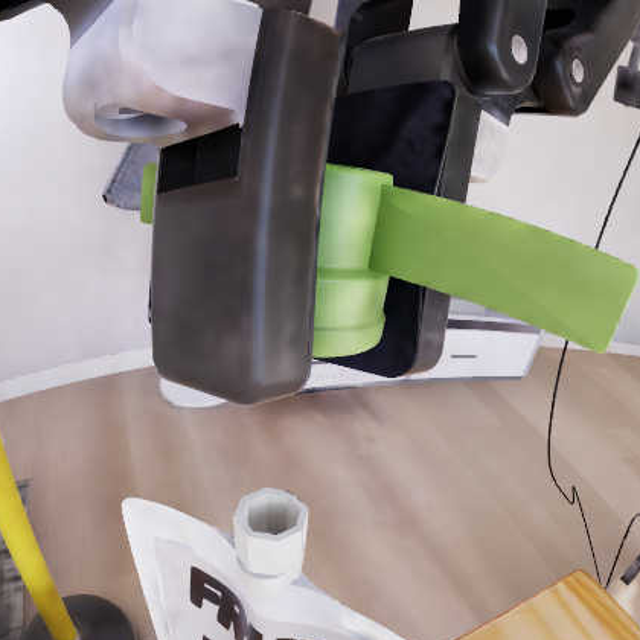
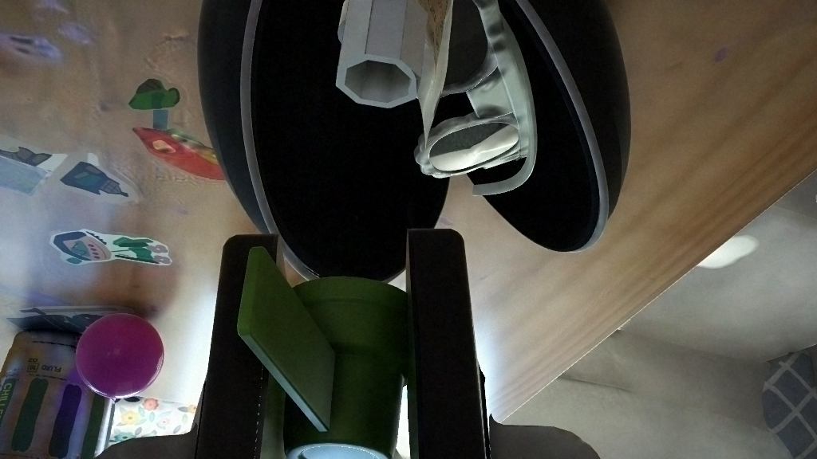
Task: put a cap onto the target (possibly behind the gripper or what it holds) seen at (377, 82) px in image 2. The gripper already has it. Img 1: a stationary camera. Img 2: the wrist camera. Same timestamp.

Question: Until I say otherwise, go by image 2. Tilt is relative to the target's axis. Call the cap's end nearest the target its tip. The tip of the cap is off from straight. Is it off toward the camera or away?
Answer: away
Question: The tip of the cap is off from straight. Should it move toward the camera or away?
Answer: toward
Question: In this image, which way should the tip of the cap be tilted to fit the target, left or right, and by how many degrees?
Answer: Right, 2 degrees
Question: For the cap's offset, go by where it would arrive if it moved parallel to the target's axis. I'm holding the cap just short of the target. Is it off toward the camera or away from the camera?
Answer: It's off away from the camera.
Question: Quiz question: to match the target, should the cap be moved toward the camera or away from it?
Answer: Toward it
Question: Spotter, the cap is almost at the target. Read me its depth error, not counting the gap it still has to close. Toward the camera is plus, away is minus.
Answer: -3.4 mm
